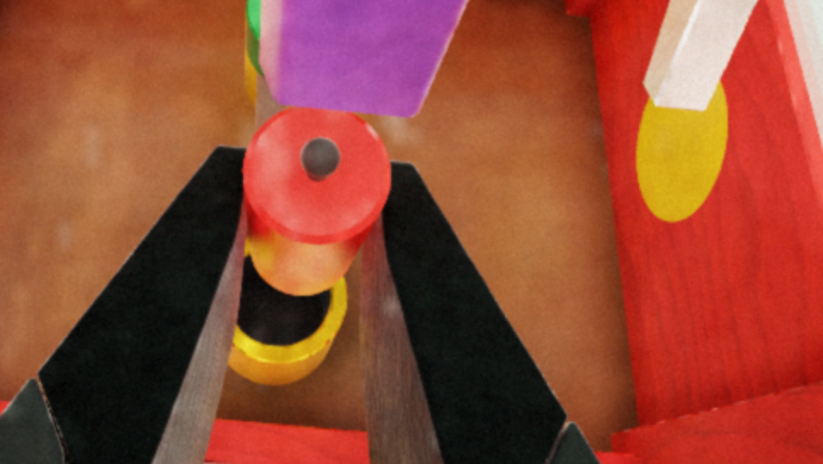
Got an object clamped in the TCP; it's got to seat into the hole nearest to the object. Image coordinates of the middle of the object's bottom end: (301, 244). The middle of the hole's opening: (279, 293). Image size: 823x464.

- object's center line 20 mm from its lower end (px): (310, 204)
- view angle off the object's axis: 13°
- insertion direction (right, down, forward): [-0.07, 0.43, 0.90]
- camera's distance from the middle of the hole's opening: 10.8 cm
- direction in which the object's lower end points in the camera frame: [-0.05, 0.30, 0.95]
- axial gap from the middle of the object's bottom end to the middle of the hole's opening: 1.06 cm
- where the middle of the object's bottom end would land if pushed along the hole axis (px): (296, 269)
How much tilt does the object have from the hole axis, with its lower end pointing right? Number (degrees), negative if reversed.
0
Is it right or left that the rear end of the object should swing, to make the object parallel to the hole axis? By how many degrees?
0°
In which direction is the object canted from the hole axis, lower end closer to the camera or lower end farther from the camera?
farther
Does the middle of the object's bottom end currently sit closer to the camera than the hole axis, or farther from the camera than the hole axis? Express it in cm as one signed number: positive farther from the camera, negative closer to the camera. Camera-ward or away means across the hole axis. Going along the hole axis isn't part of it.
0.41
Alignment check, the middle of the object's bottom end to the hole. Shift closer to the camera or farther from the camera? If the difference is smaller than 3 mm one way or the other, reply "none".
closer
